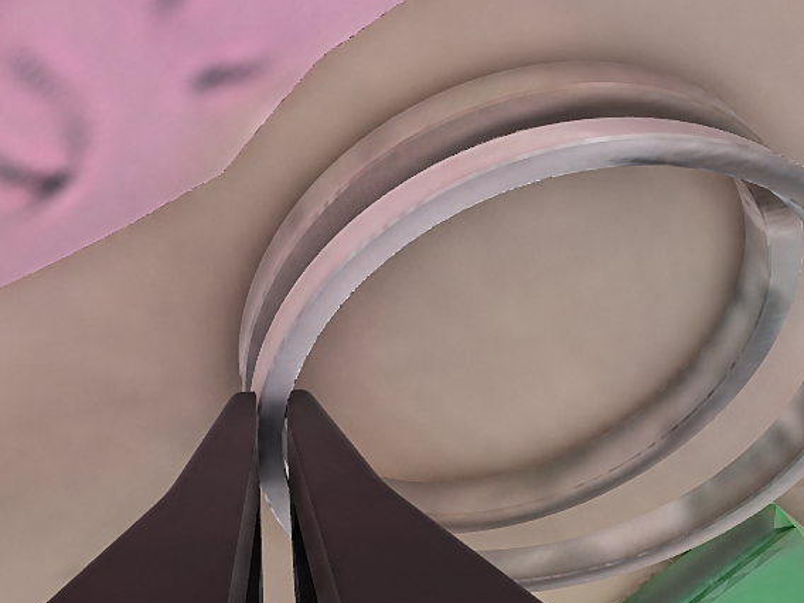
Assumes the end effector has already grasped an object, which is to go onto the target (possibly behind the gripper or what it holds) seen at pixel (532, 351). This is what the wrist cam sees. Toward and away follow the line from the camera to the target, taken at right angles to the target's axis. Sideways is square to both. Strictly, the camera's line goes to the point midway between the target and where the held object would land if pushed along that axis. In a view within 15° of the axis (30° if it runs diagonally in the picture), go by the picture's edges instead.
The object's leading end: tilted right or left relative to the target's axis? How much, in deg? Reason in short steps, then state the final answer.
Leading end at [544, 385]
10 mm back along its center line: [571, 438]
If it were straight, that would be at [580, 437]
The difference has a component of 8.0 px left
At about 7.66 px/mm, that's 8.0 / 7.66 = 1.0 mm
Its back end leans asin(1.0 / 10) = 6° that way, so its leading end points right
So: right, 6°
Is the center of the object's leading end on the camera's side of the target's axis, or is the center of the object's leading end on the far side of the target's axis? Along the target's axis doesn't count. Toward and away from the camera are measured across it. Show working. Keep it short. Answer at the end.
Leading end at [544, 385], target at [532, 351]
Gap along the axis ≈ 7.0 mm
Pushed straight on, it lands at [522, 352]
Its miss has a component of 4.2 px towards the camera
Scale that way ≈ 4.52 px/mm
Offset = 4.2 / 4.52 = 0.9 mm
So: camera's side
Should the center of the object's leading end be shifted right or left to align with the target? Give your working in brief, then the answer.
Leading end at [544, 385], target at [532, 351]
Gap along the axis ≈ 7.0 mm
Pushed straight on, it lands at [522, 352]
Its miss has a component of 9.2 px left
Scale that way ≈ 6.77 px/mm
Offset = 9.2 / 6.77 = 1.4 mm
So: right
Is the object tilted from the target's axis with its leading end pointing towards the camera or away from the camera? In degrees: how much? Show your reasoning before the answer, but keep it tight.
If it were straight, the object would be seen about 52° from end-on
It's seen about 48° from end-on
Its back end leans 52 - 48 = 4° towards the camera, so its leading end points away from the camera
So: away, 4°
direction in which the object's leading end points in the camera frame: [-0.06, -0.51, 0.86]
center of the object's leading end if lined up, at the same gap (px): [555, 383]
